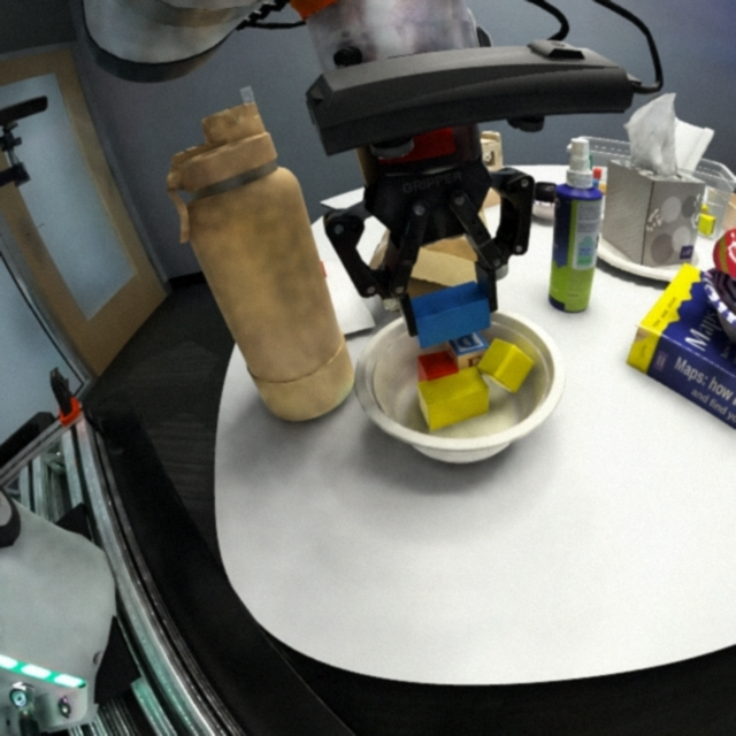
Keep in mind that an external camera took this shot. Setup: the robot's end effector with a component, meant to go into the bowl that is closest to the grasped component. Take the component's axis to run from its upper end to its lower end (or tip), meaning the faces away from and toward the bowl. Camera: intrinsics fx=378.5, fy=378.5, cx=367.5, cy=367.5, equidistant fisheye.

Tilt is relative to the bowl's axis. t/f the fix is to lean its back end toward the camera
false

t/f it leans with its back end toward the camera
true

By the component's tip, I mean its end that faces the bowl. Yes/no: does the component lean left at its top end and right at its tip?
yes

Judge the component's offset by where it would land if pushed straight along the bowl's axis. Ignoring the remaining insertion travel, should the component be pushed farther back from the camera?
No.

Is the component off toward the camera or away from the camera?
away from the camera

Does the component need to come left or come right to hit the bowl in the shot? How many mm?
Right, 5.6 mm
